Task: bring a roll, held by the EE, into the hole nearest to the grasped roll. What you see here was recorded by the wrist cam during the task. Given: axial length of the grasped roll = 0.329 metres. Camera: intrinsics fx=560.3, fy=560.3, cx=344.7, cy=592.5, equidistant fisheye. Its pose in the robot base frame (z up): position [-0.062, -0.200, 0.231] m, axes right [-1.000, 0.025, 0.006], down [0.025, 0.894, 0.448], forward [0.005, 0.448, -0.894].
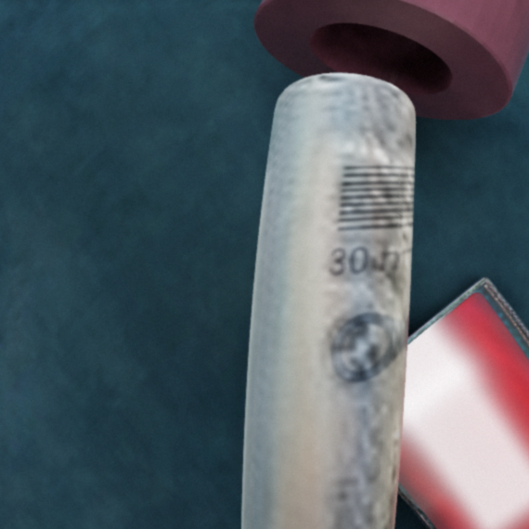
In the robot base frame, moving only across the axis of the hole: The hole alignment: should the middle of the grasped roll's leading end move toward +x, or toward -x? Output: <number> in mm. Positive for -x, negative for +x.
+3.6
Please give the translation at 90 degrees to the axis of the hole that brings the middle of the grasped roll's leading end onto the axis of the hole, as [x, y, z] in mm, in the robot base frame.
[-3.6, 1.3, 0.7]
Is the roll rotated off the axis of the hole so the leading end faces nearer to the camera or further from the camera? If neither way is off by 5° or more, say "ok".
further
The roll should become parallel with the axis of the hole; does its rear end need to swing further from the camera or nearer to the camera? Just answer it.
further
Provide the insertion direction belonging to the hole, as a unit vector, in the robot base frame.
[-0.34, -0.94, 0.00]
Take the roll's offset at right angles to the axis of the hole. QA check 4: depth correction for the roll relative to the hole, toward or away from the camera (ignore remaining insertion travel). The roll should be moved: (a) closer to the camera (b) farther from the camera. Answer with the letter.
a
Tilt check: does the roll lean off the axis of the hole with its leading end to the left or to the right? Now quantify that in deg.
left, 13.3°
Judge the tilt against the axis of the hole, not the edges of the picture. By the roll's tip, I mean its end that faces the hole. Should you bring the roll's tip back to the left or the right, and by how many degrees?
The right, 13.3°
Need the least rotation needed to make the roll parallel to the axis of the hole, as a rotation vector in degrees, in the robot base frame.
[-9, 3, -15]
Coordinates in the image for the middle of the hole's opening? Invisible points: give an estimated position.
(380, 61)
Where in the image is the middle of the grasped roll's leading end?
(345, 105)
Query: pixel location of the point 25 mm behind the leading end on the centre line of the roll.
(339, 184)
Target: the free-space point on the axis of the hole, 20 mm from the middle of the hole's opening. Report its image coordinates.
(355, 120)
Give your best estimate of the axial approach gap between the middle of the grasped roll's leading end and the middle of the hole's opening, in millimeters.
16.2 mm
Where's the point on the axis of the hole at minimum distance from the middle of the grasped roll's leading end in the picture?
(360, 108)
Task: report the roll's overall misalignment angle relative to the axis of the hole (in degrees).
17.5°
